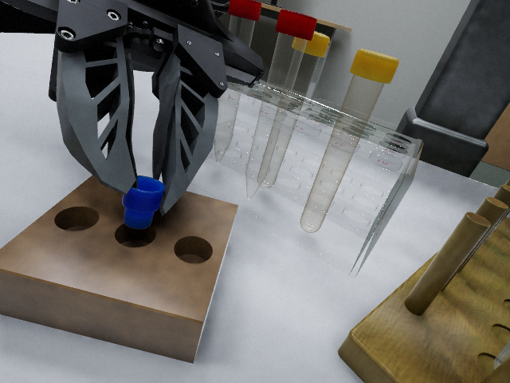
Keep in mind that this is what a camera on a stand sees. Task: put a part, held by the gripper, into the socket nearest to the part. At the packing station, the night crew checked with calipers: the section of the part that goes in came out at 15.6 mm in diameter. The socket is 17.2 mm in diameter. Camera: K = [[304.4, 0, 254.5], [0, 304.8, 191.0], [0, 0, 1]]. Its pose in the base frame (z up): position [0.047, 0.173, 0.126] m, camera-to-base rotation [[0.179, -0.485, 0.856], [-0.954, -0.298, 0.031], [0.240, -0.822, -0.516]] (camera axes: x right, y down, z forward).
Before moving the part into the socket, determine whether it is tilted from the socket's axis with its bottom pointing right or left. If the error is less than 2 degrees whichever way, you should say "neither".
Left
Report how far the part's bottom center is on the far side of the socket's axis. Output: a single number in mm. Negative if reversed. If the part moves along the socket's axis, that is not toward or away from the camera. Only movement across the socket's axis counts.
2
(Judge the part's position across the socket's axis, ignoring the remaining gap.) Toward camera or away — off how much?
2 mm away from the camera.
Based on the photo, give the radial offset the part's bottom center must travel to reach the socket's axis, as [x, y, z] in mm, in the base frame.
[-1.7, -0.5, 0.0]
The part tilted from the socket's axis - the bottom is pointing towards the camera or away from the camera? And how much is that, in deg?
9 degrees towards
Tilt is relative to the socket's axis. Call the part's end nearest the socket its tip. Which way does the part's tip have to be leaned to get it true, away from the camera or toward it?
Away
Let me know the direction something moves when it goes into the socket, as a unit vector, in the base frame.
[0.00, 0.00, -1.00]
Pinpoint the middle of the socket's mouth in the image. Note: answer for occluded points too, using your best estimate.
(135, 233)
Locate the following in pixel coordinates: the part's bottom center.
(137, 223)
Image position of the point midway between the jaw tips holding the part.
(142, 208)
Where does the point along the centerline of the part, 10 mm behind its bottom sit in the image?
(141, 203)
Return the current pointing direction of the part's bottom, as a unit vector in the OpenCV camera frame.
[-0.30, 0.89, 0.34]
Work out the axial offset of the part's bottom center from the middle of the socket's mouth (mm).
5
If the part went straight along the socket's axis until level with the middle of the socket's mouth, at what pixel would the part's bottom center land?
(136, 231)
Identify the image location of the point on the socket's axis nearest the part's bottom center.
(136, 225)
